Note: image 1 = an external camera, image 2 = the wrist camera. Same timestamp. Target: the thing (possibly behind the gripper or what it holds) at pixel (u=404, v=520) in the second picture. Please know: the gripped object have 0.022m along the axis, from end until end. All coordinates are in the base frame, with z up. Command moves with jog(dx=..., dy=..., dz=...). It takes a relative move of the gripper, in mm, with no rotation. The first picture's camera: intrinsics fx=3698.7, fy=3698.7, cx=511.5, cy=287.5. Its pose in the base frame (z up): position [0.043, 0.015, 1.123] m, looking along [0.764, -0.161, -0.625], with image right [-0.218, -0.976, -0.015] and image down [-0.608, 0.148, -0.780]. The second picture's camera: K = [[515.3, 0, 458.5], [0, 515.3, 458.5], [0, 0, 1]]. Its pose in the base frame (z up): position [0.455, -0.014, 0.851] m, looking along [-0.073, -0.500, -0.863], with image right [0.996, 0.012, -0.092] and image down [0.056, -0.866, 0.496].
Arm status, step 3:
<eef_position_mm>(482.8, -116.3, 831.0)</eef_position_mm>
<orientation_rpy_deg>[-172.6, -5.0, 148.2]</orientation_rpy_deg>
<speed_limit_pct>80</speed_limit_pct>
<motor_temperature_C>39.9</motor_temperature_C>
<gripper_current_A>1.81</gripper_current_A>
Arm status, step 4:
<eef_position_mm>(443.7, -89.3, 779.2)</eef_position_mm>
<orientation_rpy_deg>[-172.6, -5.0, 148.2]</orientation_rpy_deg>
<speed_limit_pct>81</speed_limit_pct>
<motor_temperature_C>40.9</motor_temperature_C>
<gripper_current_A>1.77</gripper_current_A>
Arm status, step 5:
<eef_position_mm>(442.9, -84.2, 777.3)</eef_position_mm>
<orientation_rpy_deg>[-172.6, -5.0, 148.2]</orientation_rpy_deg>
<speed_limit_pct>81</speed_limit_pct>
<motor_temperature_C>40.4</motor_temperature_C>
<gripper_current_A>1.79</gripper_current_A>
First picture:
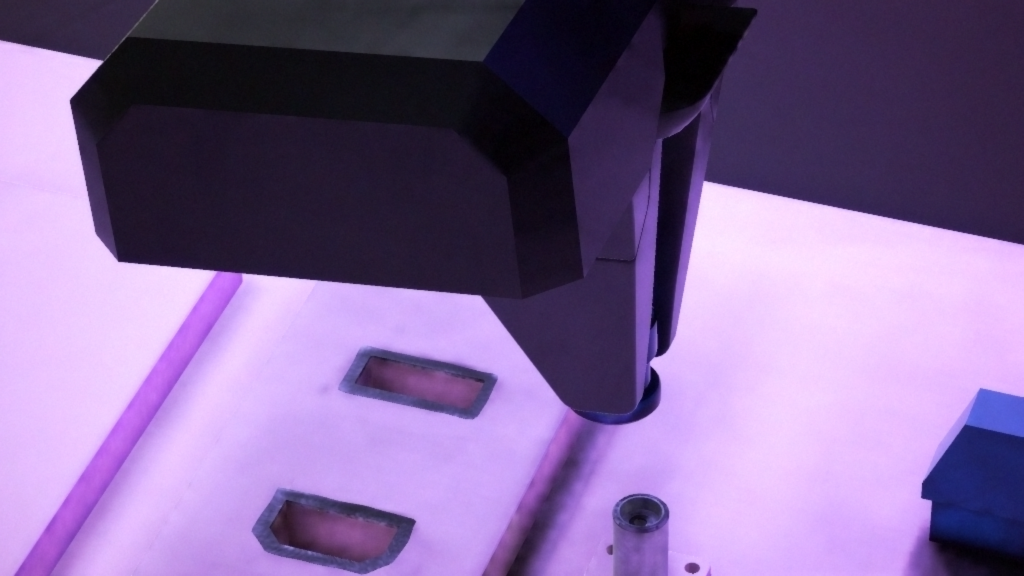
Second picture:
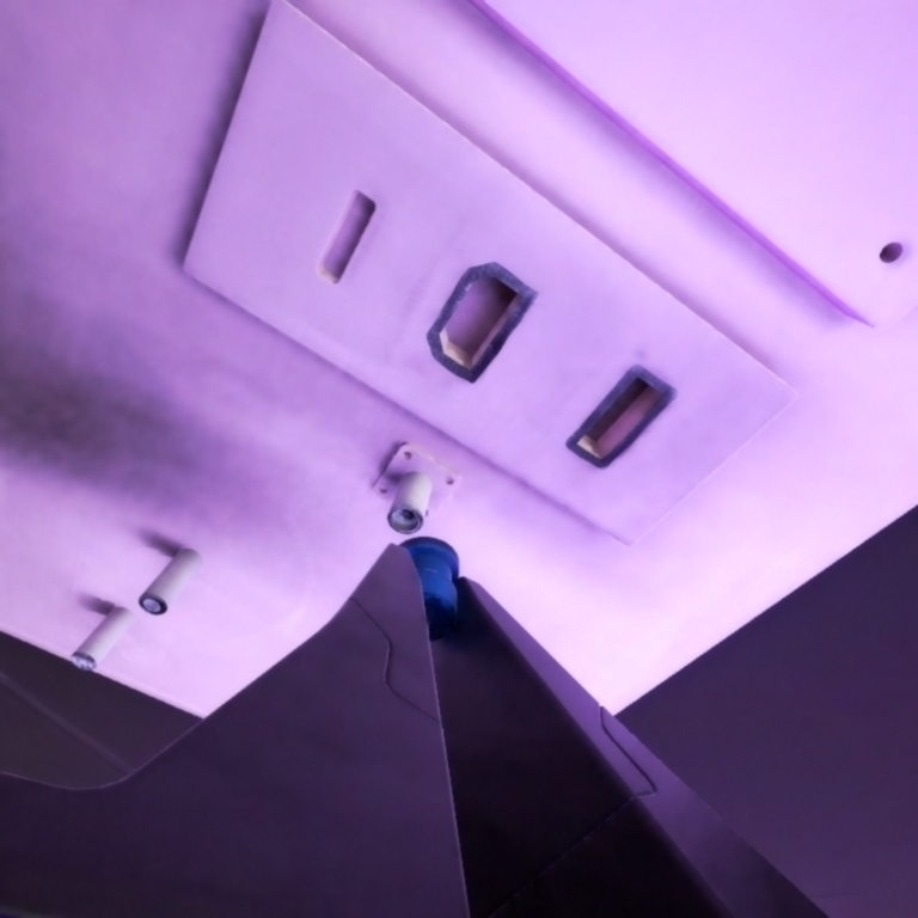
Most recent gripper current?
1.79 A
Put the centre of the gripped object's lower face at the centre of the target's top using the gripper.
jog(dx=-7.1, dy=-2.3, dz=-16.1)
